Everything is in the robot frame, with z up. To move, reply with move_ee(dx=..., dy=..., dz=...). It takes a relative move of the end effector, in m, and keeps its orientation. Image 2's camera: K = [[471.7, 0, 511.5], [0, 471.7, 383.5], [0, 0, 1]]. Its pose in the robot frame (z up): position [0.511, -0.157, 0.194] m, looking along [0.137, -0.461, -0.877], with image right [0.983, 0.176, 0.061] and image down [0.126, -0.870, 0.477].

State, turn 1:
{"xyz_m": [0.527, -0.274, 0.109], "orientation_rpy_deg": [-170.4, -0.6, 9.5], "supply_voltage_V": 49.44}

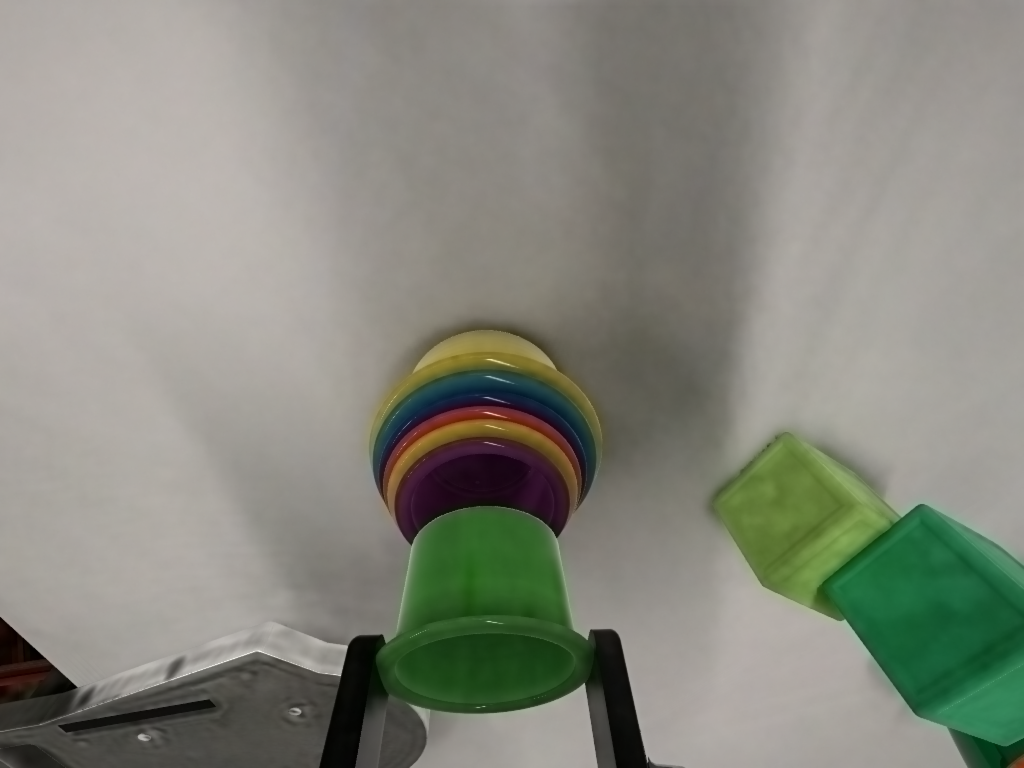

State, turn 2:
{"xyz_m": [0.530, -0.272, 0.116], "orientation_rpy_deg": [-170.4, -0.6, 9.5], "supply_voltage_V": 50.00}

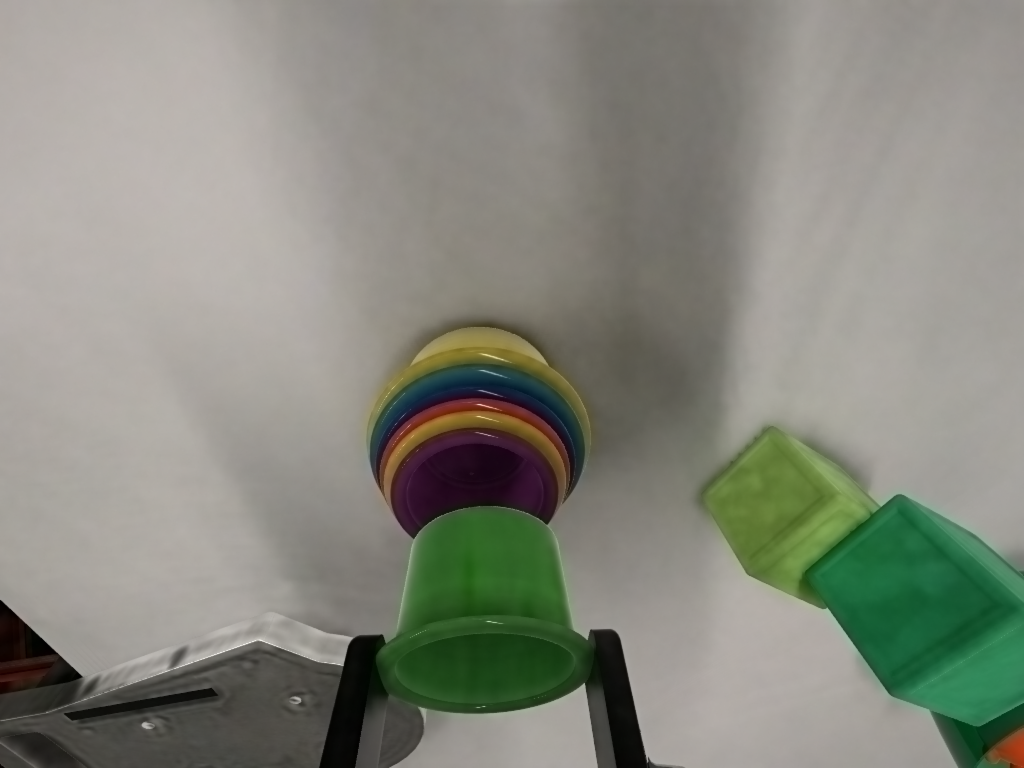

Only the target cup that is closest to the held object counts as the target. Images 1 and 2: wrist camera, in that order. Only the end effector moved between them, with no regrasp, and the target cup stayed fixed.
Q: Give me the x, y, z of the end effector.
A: [0.530, -0.272, 0.116]
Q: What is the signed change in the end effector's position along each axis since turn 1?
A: [0.003, 0.002, 0.007]
